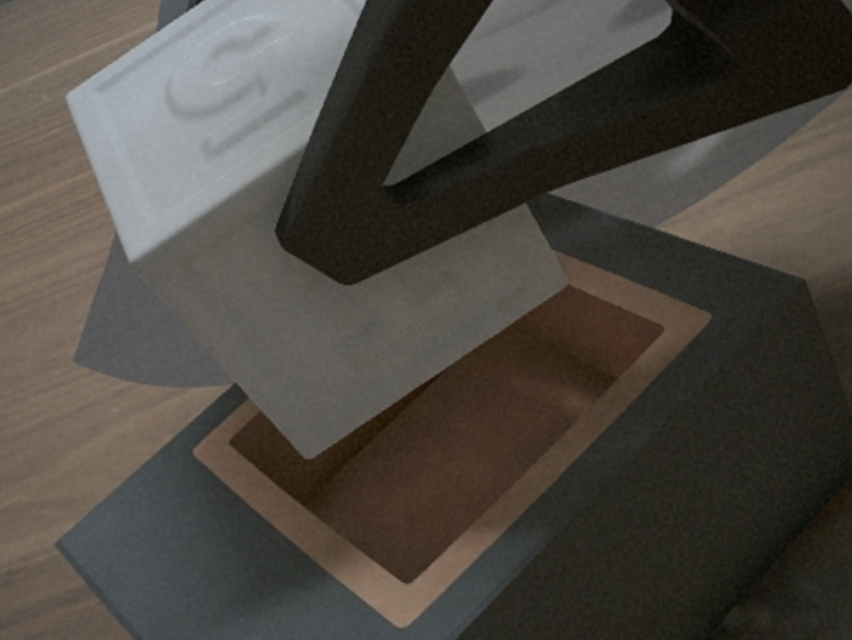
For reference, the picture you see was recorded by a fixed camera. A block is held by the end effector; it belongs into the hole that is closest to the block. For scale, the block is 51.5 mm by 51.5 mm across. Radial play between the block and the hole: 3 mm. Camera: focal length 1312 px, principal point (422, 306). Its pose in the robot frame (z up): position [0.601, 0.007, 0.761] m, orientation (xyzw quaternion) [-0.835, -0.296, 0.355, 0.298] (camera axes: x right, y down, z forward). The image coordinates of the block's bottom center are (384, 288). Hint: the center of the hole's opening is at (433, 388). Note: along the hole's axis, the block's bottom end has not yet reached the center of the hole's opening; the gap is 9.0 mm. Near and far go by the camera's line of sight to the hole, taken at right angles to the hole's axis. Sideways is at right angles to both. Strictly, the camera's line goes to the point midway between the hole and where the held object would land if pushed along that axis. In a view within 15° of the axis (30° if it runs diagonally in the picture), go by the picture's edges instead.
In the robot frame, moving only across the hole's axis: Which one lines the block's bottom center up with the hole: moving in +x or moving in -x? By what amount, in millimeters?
18.0 mm +x
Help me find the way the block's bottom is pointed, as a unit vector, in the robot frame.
[-0.11, 0.10, -0.99]
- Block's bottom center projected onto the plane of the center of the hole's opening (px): (406, 324)
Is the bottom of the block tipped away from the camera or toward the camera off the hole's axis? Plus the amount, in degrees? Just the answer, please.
7.8° away
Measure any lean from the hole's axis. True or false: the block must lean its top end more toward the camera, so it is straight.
False
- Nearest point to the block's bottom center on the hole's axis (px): (410, 351)
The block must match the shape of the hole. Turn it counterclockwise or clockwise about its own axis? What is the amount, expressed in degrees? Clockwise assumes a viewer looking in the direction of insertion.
18.4° counterclockwise
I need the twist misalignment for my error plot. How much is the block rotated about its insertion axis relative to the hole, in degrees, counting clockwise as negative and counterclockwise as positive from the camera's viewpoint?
-18.4°
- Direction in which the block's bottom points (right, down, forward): [0.42, 0.61, 0.68]
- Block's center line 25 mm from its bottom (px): (316, 192)
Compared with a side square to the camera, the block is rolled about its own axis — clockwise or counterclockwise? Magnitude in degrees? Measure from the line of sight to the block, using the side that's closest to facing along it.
1.7° clockwise
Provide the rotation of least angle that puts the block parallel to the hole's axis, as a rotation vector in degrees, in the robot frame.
[-6, -6, 0]
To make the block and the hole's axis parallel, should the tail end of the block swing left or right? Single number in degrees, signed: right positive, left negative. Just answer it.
3.2
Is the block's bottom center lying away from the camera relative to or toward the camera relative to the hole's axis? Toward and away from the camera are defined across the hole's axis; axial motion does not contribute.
Away
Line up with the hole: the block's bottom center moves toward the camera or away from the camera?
Toward
